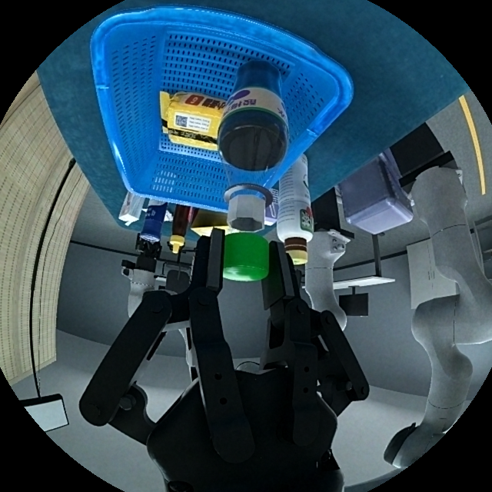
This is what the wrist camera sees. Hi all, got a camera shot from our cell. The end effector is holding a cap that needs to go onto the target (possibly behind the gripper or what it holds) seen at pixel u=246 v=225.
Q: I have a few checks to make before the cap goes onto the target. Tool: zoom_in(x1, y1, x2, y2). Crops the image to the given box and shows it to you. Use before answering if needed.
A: zoom_in(170, 170, 290, 290)
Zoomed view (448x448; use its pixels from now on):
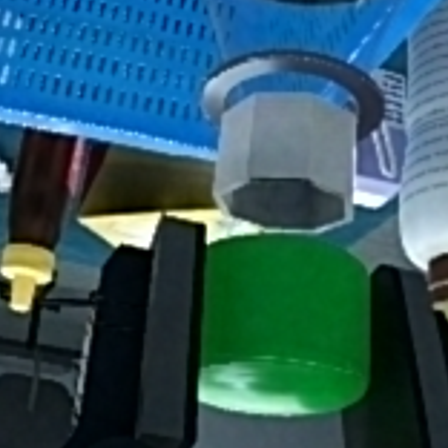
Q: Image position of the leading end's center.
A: (275, 279)
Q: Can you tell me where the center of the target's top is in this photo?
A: (284, 207)
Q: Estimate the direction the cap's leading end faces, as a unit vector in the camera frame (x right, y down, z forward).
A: [0.05, -0.90, 0.43]
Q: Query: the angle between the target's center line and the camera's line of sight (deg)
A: 67°
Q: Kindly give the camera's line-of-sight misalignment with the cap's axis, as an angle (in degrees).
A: 64°
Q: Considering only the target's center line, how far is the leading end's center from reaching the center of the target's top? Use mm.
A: 13.6 mm
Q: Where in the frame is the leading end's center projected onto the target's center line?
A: (278, 282)
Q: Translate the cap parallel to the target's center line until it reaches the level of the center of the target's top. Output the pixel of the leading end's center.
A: (282, 203)
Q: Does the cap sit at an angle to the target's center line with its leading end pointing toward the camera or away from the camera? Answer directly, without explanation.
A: Away
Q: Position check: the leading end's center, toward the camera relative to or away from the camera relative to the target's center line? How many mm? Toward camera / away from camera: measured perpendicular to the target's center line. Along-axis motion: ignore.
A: Toward, 1.7 mm
